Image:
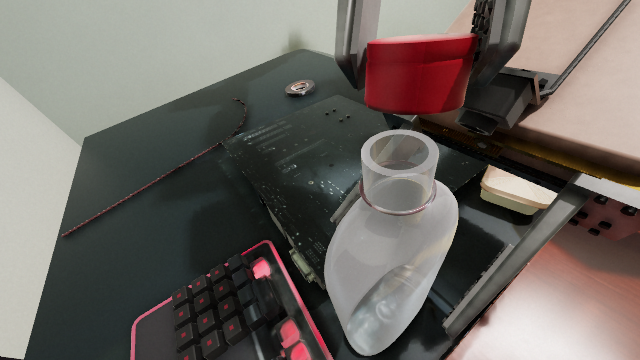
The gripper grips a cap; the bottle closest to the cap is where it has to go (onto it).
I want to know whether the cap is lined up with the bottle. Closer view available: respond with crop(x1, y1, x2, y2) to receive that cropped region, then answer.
crop(270, 0, 510, 240)
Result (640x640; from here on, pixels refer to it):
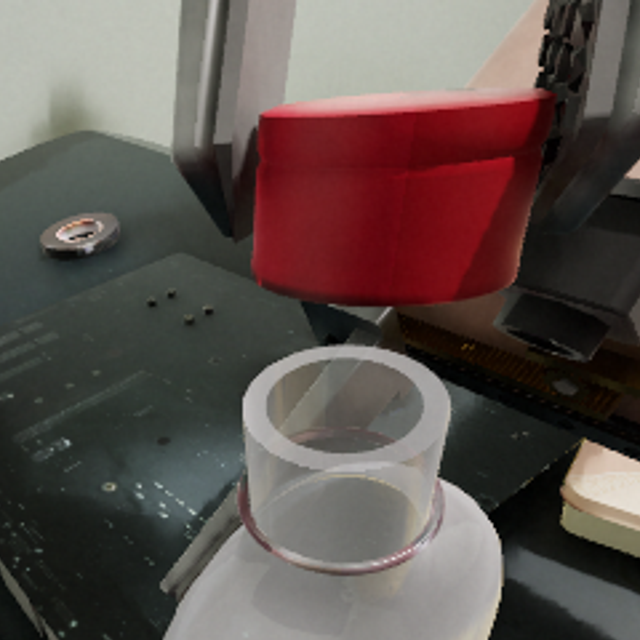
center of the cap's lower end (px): (374,268)
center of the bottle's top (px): (341,401)
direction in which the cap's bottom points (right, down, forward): [0.08, 0.84, 0.54]
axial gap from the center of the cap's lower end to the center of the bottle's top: 12 mm
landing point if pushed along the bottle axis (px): (366,351)

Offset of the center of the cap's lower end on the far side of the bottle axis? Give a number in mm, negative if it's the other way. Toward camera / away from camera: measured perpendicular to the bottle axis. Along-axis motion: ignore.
+11

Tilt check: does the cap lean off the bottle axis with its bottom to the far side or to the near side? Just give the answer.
near side

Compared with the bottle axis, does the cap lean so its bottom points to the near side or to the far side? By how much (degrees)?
13.5 degrees to the near side
